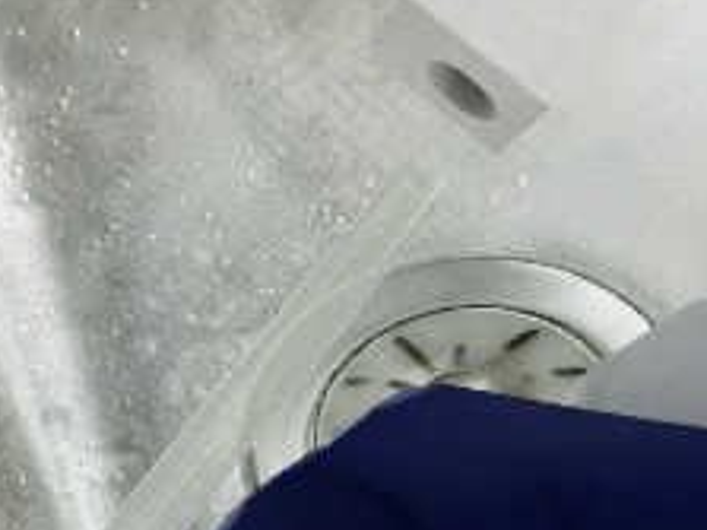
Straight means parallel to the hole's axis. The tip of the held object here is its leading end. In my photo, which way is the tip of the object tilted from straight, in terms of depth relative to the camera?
Away from the camera

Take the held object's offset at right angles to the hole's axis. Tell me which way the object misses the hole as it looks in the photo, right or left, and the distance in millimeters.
Right, 5.0 millimeters
